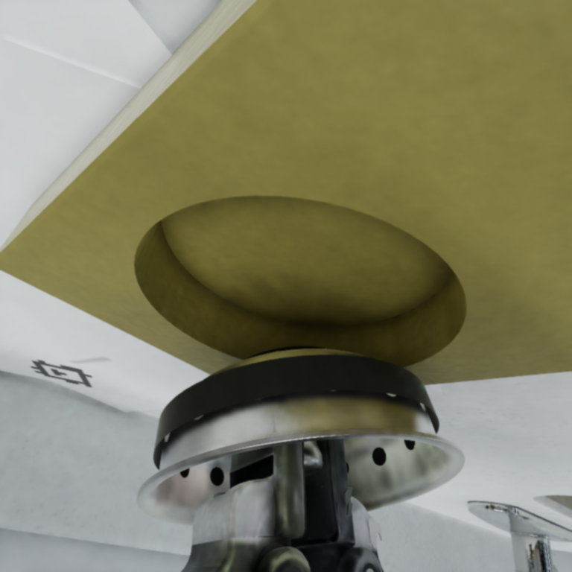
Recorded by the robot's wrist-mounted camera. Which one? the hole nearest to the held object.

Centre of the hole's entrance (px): (293, 314)
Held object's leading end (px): (290, 382)
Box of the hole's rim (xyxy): [134, 195, 466, 375]
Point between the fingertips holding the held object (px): (289, 399)
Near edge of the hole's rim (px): (310, 199)
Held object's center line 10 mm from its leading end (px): (294, 413)
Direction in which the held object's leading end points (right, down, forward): [-0.10, -0.75, 0.65]
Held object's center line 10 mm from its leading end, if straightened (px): (284, 414)
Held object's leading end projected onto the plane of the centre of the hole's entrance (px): (293, 359)
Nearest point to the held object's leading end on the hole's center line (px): (288, 340)
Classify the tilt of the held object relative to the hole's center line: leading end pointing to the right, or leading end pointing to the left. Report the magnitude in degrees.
Left, 15°
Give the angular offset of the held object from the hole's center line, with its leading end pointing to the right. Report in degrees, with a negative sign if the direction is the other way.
-15
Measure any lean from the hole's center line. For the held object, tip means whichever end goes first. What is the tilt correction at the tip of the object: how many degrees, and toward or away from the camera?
9° toward the camera
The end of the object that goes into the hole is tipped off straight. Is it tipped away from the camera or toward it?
away
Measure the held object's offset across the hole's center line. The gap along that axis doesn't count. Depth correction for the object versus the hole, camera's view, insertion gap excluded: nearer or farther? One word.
nearer
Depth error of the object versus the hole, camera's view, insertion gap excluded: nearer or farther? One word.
farther
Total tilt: 17°
